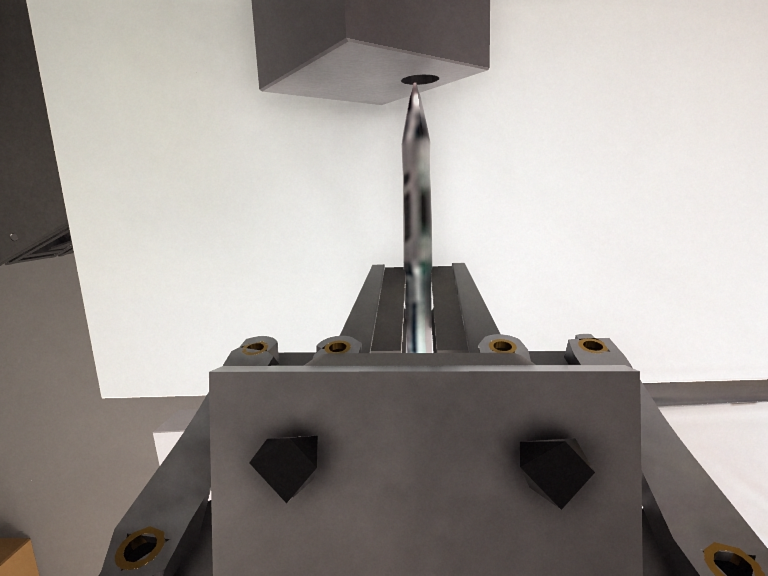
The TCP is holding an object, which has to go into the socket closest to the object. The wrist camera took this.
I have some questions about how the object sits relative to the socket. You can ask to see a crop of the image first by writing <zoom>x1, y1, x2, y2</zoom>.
<zoom>380, 60, 500, 180</zoom>
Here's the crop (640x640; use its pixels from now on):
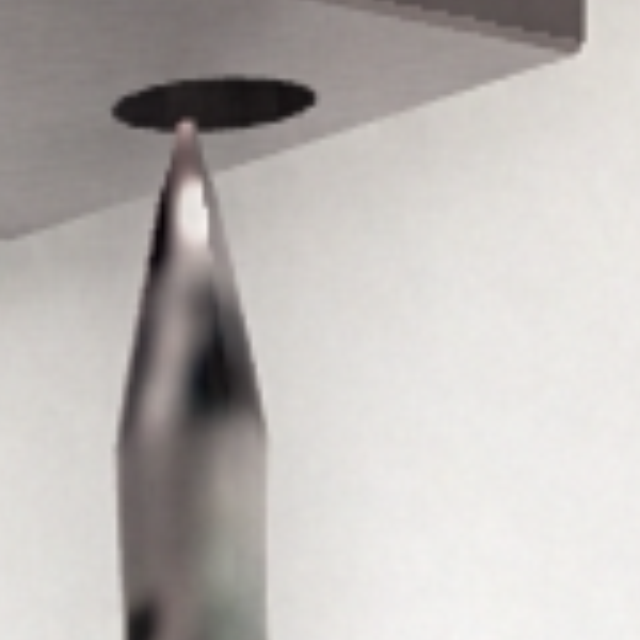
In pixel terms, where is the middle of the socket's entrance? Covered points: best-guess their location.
[213, 105]
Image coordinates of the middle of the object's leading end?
[186, 123]
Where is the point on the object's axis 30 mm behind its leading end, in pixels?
[193, 621]
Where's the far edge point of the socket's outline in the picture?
[213, 132]
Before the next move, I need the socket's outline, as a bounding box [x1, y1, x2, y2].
[109, 76, 316, 132]
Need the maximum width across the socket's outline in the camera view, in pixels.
207 px
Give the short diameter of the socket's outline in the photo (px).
54 px
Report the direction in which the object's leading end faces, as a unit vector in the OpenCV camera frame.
[-0.03, -0.98, -0.19]
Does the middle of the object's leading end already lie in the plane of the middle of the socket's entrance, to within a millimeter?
Yes
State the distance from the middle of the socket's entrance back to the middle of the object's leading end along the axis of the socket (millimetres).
0.1 mm
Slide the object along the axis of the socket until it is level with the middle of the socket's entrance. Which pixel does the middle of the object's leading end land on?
[186, 121]
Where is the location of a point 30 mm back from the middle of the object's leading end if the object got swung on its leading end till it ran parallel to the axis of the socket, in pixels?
[198, 622]
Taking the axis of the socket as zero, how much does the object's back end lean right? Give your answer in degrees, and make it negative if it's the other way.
-1
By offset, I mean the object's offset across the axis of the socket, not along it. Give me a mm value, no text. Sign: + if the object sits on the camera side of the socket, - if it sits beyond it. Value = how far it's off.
-3.4
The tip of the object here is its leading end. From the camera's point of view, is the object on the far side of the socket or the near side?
The far side
